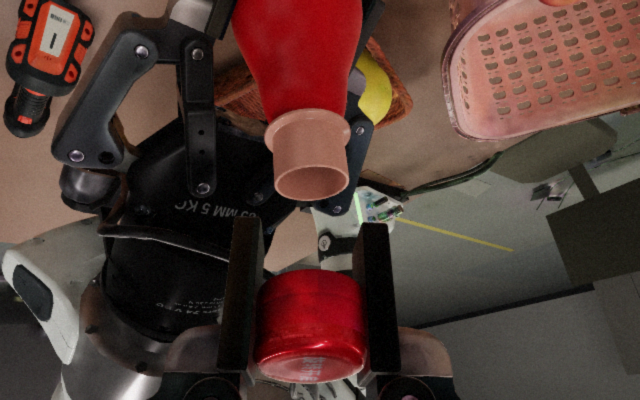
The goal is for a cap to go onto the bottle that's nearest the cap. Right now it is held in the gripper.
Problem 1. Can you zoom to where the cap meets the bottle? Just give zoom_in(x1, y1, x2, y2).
zoom_in(100, 70, 430, 400)
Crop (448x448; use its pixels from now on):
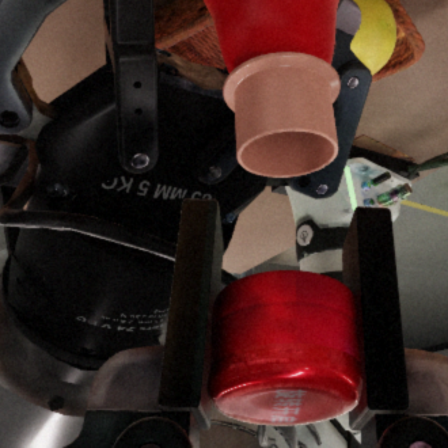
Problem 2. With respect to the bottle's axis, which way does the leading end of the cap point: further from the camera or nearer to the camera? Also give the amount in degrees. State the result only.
14 deg further
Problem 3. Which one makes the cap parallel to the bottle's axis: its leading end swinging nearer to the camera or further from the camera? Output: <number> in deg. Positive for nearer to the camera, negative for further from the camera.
+14
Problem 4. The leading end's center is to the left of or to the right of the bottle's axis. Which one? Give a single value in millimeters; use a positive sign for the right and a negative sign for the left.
-3
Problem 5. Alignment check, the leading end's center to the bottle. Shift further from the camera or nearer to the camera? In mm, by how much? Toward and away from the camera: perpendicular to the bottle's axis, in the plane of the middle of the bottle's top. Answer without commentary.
4 mm further
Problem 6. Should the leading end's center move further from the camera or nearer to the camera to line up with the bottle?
further
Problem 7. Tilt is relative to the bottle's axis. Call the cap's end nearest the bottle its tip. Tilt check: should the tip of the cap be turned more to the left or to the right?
left
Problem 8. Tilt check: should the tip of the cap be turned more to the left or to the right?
left
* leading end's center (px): x=285, y=305
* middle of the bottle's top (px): x=287, y=156
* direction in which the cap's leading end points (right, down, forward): [-0.03, -0.77, 0.64]
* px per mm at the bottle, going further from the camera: 2.0
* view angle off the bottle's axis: 62 deg
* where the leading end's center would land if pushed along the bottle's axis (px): x=275, y=148
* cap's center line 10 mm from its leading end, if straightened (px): x=288, y=358
